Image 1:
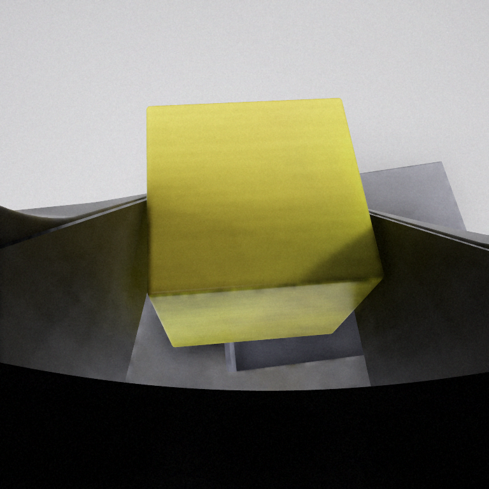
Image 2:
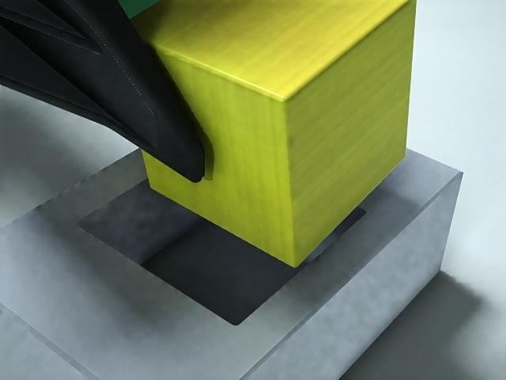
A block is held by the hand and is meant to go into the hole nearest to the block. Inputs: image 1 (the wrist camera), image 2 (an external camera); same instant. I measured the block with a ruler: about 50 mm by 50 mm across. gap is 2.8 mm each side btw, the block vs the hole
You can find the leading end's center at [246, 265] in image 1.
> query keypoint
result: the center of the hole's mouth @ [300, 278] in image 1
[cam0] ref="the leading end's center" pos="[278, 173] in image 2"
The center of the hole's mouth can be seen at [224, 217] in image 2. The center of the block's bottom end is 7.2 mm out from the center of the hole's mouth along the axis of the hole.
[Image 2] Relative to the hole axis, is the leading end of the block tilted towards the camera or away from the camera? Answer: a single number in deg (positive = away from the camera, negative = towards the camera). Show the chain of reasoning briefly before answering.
If it were straight, the block would be seen about 54° from end-on
It's seen about 48° from end-on
Its rear end leans 54 - 48 = 6° towards the camera, so its leading end points away from the camera
So: 6
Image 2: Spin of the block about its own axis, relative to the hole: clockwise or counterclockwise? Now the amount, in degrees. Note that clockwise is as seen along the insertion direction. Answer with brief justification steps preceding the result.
Across its leading end, its midline runs from [210, 140] to [355, 210]
Matched to the hole, that would run from [209, 140] to [355, 209]
So it's rolled about 1° clockwise
So: clockwise, 1°
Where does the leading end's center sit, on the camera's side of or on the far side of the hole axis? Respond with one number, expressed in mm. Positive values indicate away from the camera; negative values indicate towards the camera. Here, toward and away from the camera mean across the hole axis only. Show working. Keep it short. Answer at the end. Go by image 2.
Image 2: leading end at [278, 173], hole at [224, 217]
Image 1: leading end at [246, 265], hole at [300, 278]
Let g be the gap along the axis, d the offset away from image 2's camera, and s the offset to the right in image 2
s ≈ 14.2 mm
In image 2 it looks 12.1 mm out along the axis: 0.77 g + 0.63 d - 0.03 s = 12.1
In image 1 it looks 3.8 mm out along the axis: 0.35 g - 0.7 d + 0.63 s = 3.8
Solving: g = 7.3 mm, d = 11.0 mm
So: 11.0
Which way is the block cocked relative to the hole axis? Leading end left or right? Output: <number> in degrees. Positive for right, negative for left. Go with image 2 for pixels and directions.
6
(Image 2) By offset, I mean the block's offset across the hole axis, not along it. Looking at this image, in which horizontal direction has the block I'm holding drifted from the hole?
To the right.
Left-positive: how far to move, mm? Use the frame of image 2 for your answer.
14.2 mm
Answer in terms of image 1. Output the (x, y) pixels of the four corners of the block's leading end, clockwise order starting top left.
[168, 204], [308, 196], [333, 334], [172, 348]
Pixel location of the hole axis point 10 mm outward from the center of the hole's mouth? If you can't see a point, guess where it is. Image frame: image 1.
[300, 267]
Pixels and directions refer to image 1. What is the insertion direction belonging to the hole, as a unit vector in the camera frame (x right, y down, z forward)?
[0.11, 0.42, 0.90]
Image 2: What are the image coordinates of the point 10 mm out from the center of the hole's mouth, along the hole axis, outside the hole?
[224, 187]
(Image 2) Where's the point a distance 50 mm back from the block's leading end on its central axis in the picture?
[265, 9]
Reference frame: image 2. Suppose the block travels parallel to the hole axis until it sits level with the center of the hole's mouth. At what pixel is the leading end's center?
[277, 194]
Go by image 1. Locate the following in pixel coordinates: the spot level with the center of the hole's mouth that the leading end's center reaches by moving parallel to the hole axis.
[248, 273]
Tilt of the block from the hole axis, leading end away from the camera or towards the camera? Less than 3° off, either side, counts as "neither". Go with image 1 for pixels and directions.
neither
